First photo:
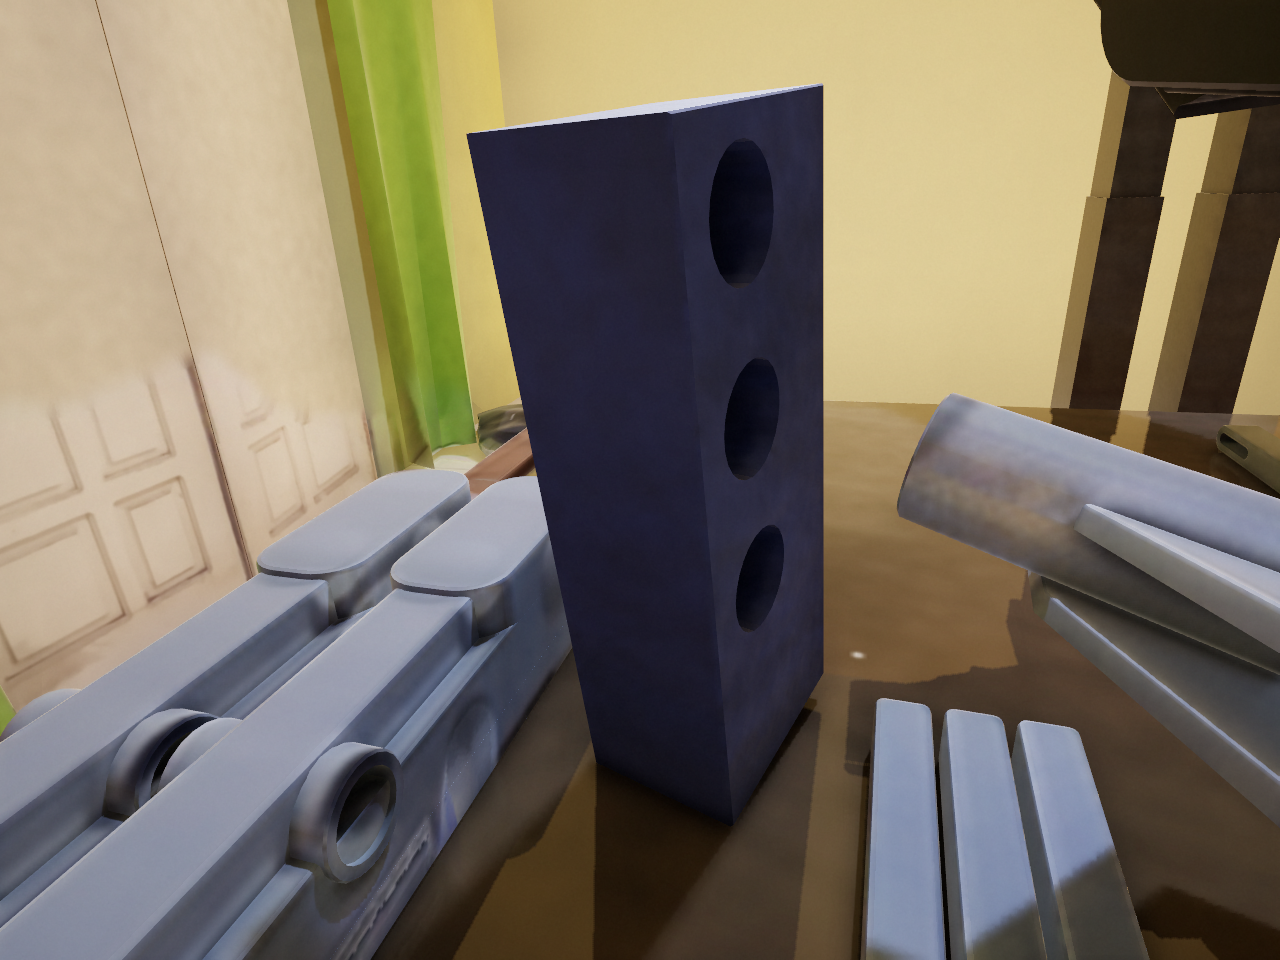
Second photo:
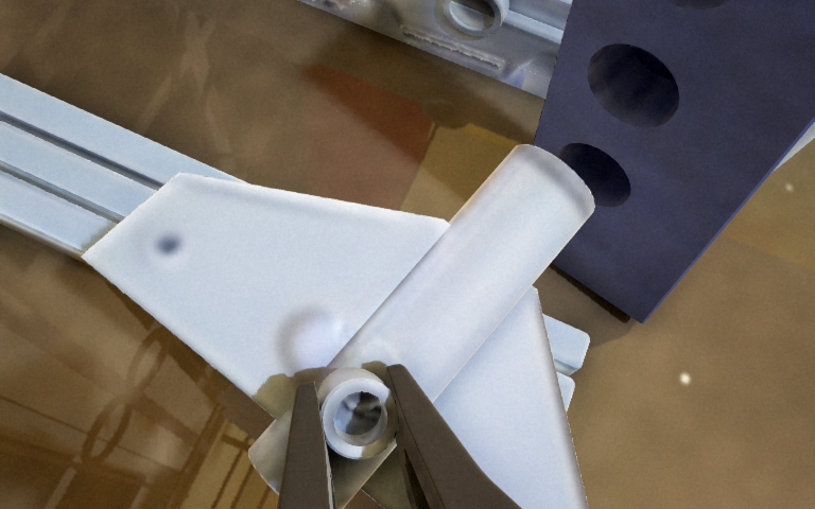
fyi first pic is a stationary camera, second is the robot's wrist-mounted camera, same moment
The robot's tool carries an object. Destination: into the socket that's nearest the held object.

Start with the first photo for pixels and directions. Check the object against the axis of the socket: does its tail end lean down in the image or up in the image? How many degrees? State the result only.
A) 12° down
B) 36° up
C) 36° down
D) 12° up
A
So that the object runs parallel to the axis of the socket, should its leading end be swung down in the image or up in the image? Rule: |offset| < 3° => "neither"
down
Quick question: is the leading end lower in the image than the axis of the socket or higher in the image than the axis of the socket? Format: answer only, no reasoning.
lower
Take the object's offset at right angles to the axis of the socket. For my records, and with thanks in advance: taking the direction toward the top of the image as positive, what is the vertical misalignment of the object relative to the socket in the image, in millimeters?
-1.8 mm
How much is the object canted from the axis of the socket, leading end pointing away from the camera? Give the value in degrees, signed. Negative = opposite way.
-3
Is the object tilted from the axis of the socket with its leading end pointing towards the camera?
yes
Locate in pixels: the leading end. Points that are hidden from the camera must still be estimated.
(924, 454)
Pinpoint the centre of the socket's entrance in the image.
(753, 419)
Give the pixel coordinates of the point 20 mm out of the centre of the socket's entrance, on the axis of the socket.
(854, 434)
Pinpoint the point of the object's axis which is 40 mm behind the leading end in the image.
(1188, 553)
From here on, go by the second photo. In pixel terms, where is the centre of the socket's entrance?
(631, 87)
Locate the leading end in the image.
(554, 178)
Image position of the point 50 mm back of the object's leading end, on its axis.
(410, 346)
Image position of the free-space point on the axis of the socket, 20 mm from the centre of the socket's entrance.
(586, 139)
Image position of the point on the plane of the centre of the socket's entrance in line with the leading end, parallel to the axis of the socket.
(628, 92)
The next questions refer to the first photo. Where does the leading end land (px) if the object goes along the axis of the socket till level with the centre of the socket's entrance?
(753, 428)
